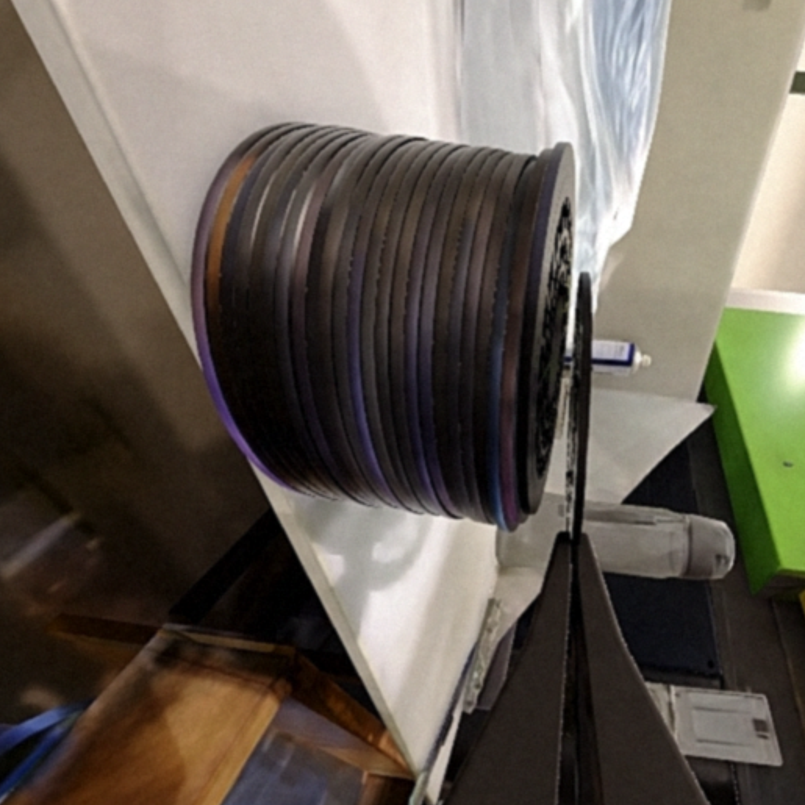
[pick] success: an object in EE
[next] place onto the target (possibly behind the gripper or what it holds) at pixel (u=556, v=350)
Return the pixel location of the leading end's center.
(571, 425)

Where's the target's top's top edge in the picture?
(575, 170)

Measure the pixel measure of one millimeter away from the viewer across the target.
0.4

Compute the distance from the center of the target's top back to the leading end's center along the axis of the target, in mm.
6.9 mm

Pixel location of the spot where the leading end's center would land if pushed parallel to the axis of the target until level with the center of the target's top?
(552, 423)

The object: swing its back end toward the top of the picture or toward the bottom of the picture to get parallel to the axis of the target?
Down

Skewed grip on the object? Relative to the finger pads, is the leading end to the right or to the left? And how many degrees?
Unclear from this view: probably between 96.0° left and 43.0° left. I'd look again from closer, or from another side.

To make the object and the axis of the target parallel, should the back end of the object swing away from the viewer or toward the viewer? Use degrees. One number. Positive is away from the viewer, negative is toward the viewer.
-3.5

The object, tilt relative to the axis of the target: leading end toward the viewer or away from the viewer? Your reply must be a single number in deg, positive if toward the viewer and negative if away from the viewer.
3.5

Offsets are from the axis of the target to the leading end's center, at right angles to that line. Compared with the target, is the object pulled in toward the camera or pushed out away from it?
Pushed out

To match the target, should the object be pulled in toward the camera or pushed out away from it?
Pulled in

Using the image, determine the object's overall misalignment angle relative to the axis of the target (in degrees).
5.1°
